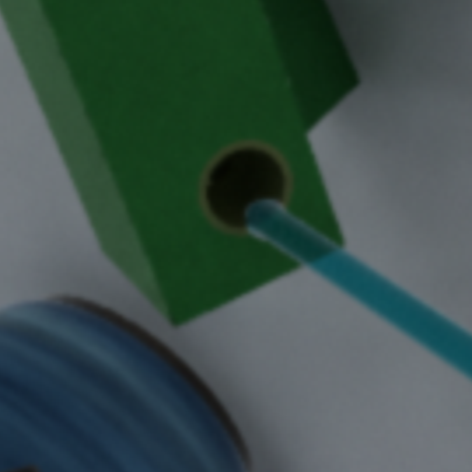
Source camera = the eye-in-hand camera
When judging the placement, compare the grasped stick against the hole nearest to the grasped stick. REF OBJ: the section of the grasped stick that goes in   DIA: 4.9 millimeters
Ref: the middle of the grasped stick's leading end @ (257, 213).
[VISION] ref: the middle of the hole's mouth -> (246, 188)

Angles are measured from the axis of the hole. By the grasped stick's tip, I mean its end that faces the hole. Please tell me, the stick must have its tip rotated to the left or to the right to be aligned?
To the right.
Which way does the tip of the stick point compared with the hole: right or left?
Left
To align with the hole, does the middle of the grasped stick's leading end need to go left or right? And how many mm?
left, 1.0 mm
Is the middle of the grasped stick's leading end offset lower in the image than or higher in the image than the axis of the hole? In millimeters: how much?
lower, 3.1 mm
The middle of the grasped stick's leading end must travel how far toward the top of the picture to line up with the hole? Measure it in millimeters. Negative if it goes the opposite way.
3.1
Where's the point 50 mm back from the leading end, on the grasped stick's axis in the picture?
(462, 349)
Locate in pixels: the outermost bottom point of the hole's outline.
(248, 227)
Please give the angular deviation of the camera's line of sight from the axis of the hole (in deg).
27°
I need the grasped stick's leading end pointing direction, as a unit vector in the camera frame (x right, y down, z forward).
[-0.54, -0.33, 0.77]
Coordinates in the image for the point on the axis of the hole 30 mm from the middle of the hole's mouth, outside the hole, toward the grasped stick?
(344, 268)
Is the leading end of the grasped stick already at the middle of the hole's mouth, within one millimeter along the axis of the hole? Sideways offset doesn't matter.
yes
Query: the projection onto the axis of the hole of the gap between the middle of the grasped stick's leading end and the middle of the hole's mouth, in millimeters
0.8 mm
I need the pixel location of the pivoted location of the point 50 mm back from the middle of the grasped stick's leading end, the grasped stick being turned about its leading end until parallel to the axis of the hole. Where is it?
(437, 361)
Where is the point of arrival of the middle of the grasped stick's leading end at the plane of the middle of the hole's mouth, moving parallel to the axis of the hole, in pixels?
(255, 211)
